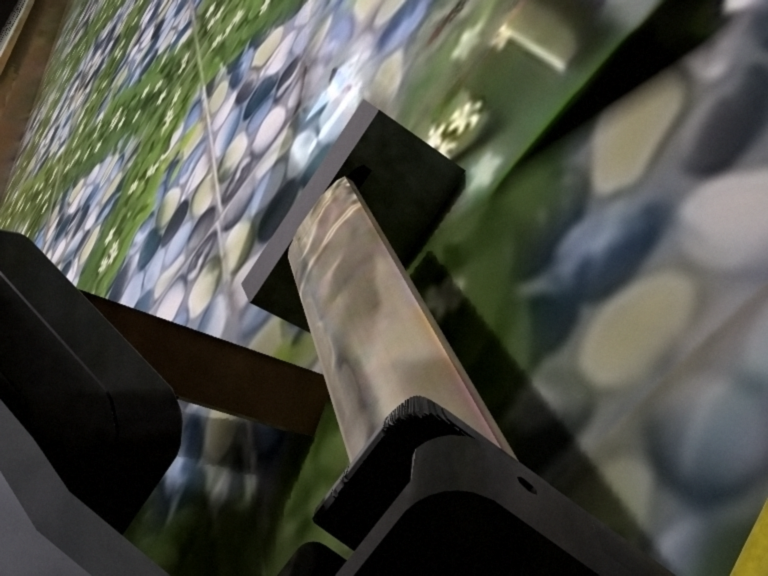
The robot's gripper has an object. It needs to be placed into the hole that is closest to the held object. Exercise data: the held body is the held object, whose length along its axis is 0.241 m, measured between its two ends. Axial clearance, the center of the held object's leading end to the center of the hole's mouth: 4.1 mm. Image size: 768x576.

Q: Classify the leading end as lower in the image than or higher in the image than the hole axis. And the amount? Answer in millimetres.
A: lower, 2.2 mm

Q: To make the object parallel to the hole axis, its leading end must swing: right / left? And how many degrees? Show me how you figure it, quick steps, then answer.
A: Leading end at (316, 217)
50 mm back along its center line: (334, 258)
If it were straight, that would be at (348, 257)
The difference has a component of 14.1 px left
At about 2.37 px/mm, that's 14.1 / 2.37 = 5.9 mm
Its back end leans asin(5.9 / 50) = 7° that way, so its leading end points right
=> left, 7°

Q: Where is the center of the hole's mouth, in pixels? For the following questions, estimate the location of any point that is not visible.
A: (335, 207)

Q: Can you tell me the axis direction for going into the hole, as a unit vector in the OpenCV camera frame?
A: [-0.33, -0.41, 0.85]

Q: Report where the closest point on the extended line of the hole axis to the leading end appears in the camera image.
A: (337, 210)

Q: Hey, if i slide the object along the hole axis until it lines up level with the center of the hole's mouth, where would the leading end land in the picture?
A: (314, 214)
